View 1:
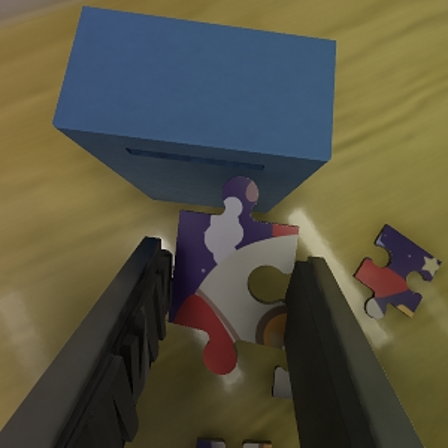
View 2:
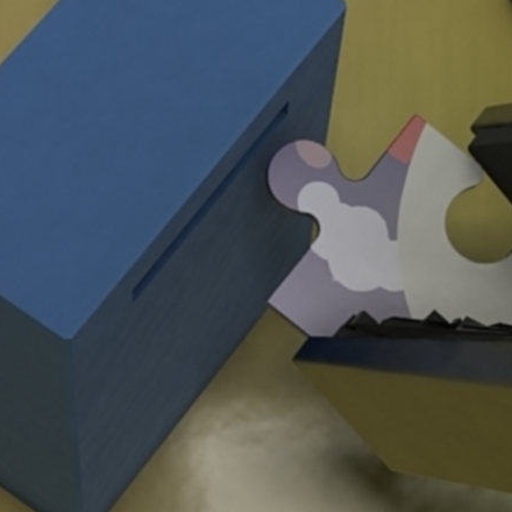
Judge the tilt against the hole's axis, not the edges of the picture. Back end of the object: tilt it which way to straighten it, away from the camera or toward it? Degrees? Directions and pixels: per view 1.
Toward the camera, 14°
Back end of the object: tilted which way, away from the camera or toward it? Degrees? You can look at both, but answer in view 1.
Away from the camera, 14°
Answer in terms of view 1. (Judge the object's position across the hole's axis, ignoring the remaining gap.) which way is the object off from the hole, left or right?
right
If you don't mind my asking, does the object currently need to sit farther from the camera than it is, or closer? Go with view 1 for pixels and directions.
closer
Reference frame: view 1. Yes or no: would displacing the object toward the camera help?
Yes
